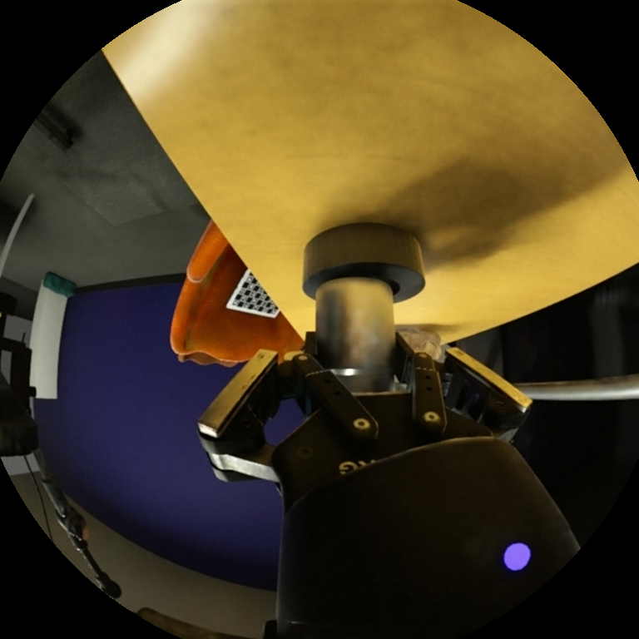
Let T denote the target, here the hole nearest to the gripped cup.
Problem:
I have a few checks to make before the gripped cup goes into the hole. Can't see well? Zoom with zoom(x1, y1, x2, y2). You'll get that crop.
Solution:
zoom(250, 180, 510, 440)
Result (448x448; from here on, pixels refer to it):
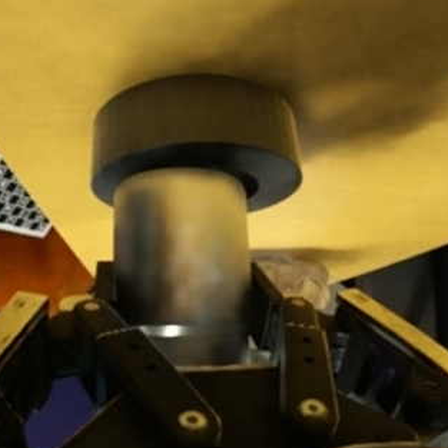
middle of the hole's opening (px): (197, 191)
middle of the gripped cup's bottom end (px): (179, 184)
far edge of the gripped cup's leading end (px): (181, 198)
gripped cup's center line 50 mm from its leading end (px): (181, 308)
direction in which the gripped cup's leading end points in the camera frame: [0.00, -0.99, 0.14]
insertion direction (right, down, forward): [0.01, -0.97, 0.23]
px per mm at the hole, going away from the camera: 0.8
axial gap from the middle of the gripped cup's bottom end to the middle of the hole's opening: 2.5 mm
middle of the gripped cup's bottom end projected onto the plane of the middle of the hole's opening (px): (179, 178)
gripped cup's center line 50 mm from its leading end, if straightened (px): (181, 308)

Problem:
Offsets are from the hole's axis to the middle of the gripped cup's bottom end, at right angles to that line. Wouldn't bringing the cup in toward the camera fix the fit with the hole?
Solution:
No

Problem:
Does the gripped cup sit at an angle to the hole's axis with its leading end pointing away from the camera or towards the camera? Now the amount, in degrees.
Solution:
towards, 5°

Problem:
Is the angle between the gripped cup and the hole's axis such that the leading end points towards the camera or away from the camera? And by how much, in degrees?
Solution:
towards, 5°
